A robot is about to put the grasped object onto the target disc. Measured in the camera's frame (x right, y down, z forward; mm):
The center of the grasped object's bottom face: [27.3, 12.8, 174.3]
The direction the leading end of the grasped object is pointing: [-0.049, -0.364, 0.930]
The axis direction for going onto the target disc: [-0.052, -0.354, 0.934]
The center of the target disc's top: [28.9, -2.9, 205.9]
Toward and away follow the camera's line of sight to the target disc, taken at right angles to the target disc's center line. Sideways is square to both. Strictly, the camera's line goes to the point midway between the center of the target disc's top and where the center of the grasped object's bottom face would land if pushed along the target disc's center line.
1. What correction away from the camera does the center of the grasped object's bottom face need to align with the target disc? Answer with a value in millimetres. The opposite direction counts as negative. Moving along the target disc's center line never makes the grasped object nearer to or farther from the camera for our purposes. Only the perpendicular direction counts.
-1

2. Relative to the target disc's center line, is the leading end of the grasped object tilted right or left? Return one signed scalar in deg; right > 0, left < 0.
0

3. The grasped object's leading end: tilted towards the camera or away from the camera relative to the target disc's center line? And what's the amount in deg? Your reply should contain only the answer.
0°

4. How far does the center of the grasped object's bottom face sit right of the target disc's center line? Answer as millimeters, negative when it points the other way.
-5
